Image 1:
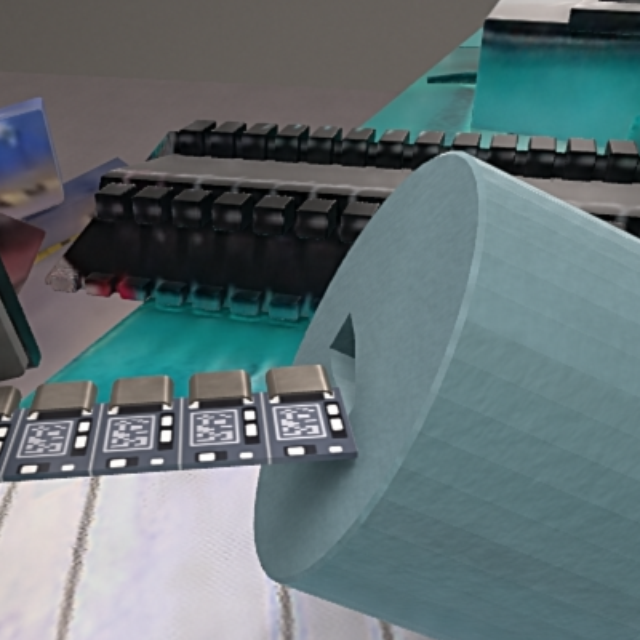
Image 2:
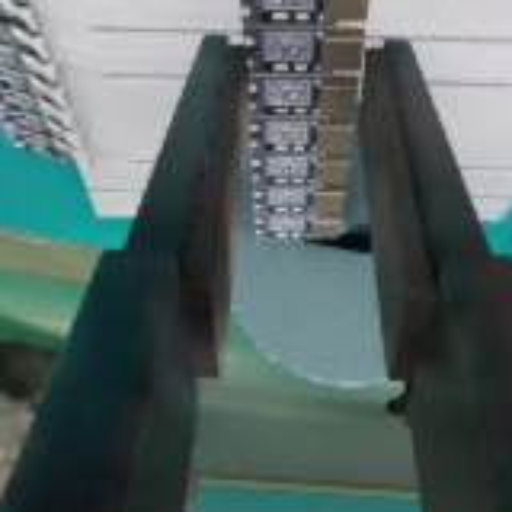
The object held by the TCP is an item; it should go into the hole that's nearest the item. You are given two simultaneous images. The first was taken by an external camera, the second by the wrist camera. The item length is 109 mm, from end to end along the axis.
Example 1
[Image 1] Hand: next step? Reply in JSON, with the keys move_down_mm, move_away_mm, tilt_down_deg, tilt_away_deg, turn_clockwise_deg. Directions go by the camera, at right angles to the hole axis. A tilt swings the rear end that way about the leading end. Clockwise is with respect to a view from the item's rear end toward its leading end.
{"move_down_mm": -5.6, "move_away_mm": 11.8, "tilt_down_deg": -27, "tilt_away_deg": -7, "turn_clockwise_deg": 0}
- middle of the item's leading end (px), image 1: x=345, y=410
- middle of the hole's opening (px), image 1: x=345, y=366
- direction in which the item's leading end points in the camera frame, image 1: [1.00, -0.08, 0.01]
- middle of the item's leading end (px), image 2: x=297, y=236
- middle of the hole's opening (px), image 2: x=351, y=238
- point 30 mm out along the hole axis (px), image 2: x=379, y=230
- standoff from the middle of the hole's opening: 1.1 mm
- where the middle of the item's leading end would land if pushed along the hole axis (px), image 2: x=297, y=237
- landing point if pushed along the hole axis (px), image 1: x=352, y=413
